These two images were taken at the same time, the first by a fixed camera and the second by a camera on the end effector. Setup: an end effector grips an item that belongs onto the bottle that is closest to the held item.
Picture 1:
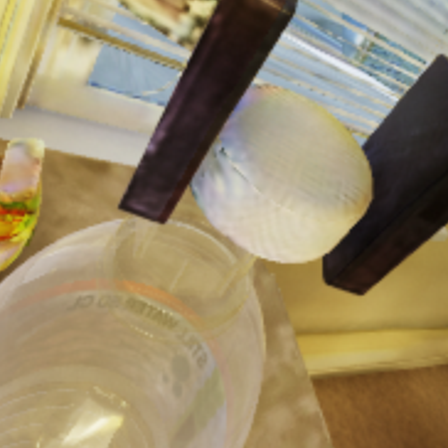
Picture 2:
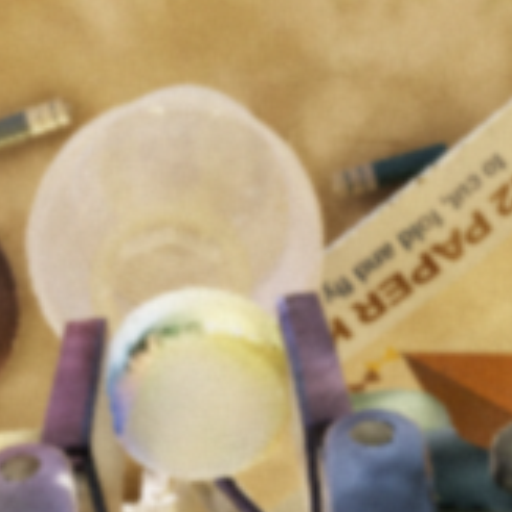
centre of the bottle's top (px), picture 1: (208, 221)
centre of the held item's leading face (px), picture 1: (271, 183)
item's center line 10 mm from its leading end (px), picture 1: (301, 144)
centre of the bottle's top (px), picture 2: (168, 301)
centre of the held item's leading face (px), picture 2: (198, 370)
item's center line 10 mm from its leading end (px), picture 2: (200, 405)
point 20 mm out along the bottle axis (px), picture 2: (163, 335)
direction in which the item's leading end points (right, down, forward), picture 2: [0.00, -0.45, 0.89]
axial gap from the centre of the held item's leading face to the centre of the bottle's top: 17 mm
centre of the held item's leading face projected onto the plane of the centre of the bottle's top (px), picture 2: (199, 338)
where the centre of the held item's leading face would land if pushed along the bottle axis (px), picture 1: (226, 255)

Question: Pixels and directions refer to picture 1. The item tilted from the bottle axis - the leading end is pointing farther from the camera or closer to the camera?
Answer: farther

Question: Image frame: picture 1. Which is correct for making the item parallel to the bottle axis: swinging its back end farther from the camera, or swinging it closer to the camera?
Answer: farther

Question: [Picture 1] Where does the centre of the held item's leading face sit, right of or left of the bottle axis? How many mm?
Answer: 6 mm right

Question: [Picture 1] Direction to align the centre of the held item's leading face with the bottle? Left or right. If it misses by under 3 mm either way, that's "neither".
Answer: left

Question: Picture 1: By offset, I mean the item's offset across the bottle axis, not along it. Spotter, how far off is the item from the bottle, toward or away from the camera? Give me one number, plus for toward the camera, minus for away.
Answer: +6 mm

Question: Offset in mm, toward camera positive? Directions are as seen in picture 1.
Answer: 6 mm

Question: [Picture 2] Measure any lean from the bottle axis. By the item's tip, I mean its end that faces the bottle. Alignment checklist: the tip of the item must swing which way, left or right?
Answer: right
